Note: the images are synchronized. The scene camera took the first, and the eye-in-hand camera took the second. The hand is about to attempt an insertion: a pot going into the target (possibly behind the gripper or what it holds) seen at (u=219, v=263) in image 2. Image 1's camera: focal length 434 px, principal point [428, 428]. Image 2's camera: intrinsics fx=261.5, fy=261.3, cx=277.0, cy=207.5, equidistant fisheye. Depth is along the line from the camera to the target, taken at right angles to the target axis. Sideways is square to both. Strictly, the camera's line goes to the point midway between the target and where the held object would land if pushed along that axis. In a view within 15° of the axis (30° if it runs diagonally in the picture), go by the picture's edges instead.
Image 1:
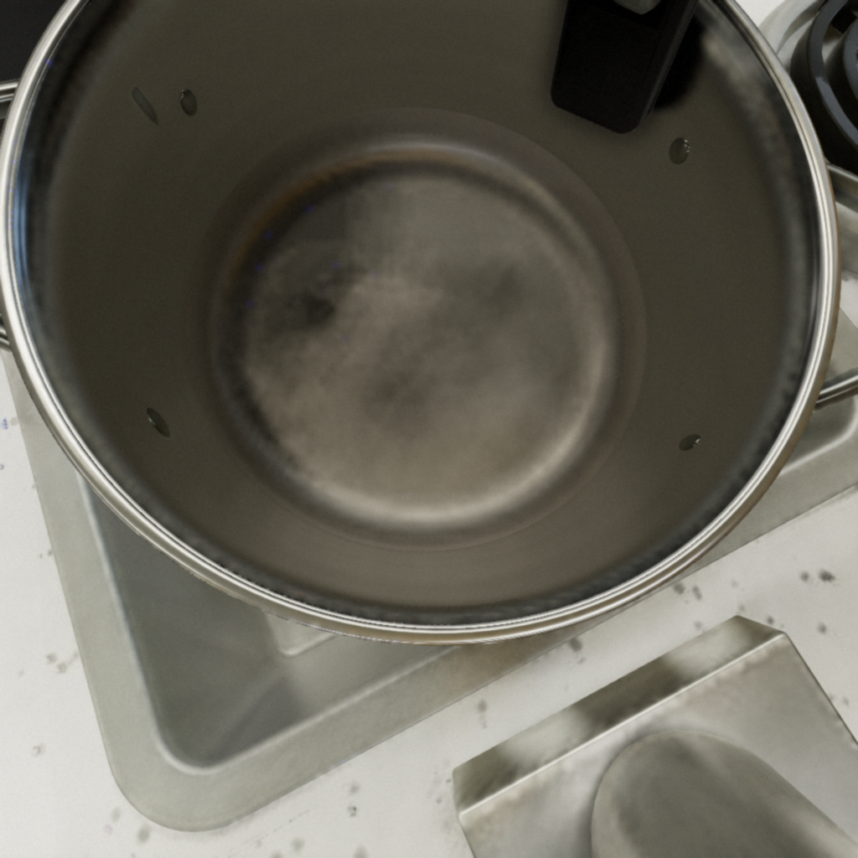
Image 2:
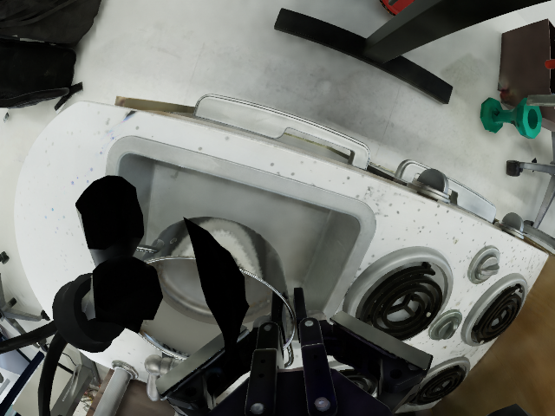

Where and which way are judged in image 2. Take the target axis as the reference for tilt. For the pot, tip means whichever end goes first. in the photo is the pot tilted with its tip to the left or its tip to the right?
left
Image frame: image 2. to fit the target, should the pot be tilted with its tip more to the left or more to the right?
right
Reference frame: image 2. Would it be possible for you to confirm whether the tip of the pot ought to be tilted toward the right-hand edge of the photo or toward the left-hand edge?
It ought to be tilted toward the right-hand edge.
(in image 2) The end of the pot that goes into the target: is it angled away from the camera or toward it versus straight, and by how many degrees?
Toward the camera, 8°
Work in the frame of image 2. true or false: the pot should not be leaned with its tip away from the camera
false
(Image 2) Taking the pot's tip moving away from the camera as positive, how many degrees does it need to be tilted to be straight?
8°
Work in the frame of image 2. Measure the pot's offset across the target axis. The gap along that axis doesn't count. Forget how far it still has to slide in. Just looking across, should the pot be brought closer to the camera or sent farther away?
farther away
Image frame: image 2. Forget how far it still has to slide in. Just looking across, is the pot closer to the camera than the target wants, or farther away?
closer
